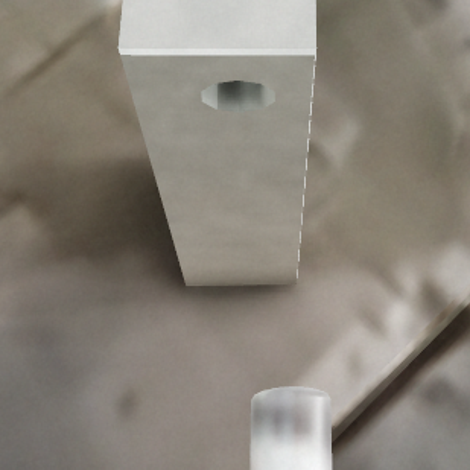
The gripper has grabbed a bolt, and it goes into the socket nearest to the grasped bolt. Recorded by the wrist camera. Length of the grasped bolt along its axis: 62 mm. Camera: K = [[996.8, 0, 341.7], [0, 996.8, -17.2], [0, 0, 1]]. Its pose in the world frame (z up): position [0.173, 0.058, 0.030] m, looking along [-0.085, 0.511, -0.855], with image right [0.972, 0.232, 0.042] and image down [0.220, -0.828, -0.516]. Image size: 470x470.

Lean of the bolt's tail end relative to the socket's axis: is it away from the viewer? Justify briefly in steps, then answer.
If it were straight, the bolt would be seen about 81° from end-on
It's seen about 86° from end-on
Its tail end leans 86 - 81 = 5° away from the viewer, so its leading end points toward the viewer
Answer: yes
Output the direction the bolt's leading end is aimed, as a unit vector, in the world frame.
[-0.26, 0.96, 0.08]
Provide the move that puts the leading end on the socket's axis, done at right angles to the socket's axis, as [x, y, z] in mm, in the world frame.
[-4.9, -1.3, -5.5]
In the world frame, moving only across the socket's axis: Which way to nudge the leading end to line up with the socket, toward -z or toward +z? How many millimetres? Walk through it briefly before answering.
Move to the right ≈ -4.9 mm, along [0.96, 0.26, -0.03]
Move away from the viewer ≈ 5.6 mm, along [-0.03, -0.01, -1.00]
z: -4.9 × -0.03 + 5.6 × -1.0 = -5.5 mm
Answer: 5.5 mm -z
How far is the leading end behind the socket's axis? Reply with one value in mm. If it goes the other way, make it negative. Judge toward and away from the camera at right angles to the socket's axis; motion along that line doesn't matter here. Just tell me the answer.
-5.6
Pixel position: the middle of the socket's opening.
x=238, y=96
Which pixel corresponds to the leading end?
x=290, y=387
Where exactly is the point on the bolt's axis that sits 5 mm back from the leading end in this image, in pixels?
x=290, y=457
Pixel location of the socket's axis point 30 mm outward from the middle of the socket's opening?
x=229, y=430
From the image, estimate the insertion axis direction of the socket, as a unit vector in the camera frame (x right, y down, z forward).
[-0.03, -0.86, 0.52]
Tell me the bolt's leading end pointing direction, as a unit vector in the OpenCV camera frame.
[-0.02, -0.90, 0.44]
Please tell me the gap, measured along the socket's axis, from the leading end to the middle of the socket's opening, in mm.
27.6
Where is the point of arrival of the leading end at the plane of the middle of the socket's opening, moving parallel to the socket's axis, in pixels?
x=289, y=71
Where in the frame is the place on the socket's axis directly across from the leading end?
x=230, y=399
